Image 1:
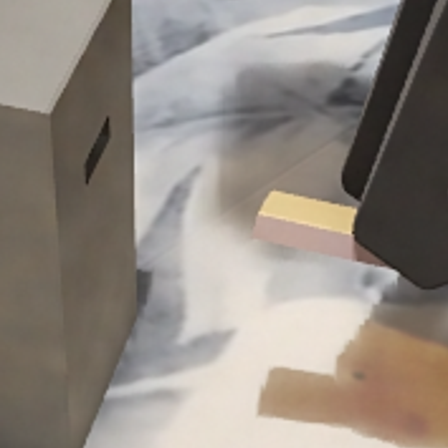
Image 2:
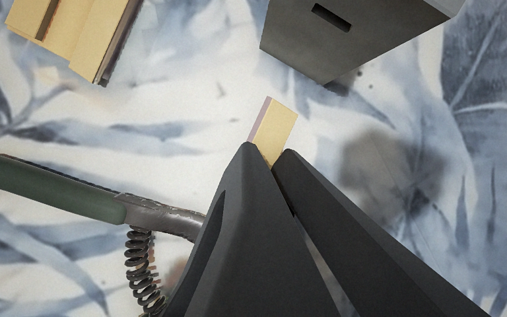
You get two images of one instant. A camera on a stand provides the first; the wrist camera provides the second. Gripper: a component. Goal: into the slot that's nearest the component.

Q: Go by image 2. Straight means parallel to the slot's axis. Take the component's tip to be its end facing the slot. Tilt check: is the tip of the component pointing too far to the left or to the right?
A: left

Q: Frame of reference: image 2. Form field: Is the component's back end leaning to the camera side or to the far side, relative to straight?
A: The back end leans 7° to the far side.

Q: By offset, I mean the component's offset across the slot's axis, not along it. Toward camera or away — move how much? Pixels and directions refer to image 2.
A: 6.5 mm toward the camera.

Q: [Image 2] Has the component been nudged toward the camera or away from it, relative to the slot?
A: Away from it

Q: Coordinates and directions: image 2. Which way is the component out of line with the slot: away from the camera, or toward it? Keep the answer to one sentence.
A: It is out of line away from the camera.
